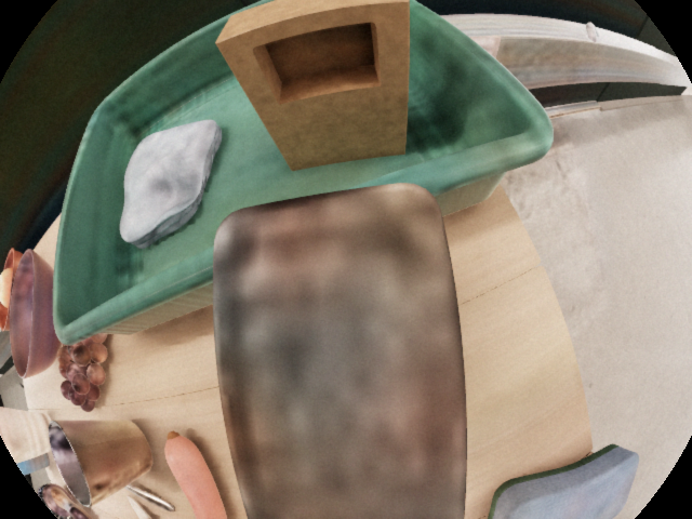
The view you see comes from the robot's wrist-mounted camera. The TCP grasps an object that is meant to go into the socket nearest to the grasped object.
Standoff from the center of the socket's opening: 80 mm
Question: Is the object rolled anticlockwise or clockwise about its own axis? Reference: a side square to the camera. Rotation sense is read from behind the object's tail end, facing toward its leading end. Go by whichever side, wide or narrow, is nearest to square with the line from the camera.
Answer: Anticlockwise
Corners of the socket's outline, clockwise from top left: (250, 48), (375, 21), (381, 86), (278, 104)
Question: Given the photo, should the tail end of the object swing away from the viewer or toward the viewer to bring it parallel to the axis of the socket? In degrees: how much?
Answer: 0°
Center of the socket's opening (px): (320, 64)
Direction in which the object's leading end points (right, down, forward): [-0.10, -0.96, 0.26]
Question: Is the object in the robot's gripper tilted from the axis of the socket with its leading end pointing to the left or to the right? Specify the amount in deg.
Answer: Left, 1°
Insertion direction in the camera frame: [-0.08, -0.96, 0.27]
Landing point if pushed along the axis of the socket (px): (321, 57)
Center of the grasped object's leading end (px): (330, 220)
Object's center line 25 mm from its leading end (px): (339, 315)
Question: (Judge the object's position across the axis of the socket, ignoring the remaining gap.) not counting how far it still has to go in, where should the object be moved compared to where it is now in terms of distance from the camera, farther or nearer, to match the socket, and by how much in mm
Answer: farther, 4 mm
